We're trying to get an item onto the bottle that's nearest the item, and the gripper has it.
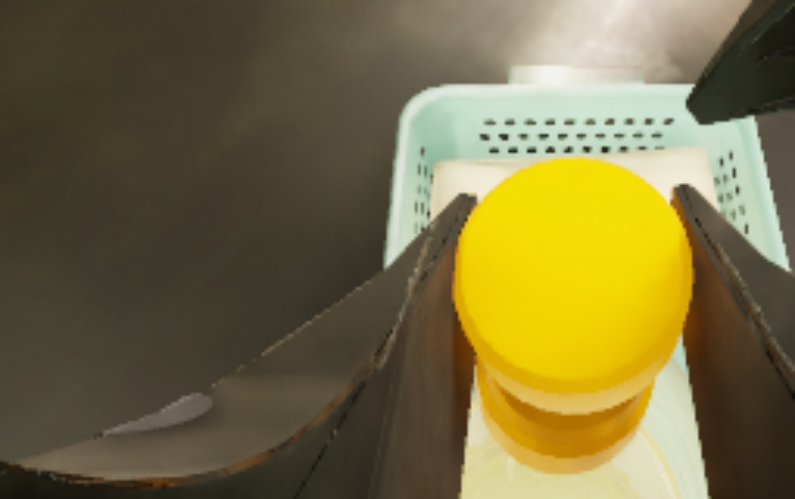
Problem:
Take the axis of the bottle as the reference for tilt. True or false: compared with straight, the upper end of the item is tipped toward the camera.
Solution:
True

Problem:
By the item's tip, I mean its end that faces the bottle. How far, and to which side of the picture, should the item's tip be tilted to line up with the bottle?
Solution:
4° to the left

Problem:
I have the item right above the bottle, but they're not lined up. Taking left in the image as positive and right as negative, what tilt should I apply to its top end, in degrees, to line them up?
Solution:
-4°

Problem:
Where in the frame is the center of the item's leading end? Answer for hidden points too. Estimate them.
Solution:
[575, 296]

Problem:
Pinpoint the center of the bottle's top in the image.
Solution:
[568, 345]

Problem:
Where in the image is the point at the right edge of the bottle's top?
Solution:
[650, 358]

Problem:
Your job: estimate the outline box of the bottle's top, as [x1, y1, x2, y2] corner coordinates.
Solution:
[487, 269, 650, 431]

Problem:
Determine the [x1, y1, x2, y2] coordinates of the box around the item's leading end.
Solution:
[466, 194, 684, 414]

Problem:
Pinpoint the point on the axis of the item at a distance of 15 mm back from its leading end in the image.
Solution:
[572, 263]

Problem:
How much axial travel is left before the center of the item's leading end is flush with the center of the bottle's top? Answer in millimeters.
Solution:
19 mm

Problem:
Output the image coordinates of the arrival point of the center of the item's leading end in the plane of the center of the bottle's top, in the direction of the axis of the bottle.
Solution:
[568, 346]

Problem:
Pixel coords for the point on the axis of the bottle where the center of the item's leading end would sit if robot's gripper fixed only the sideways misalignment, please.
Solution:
[576, 295]

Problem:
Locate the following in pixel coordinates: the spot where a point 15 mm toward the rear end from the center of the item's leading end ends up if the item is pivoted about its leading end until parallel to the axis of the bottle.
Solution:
[582, 248]
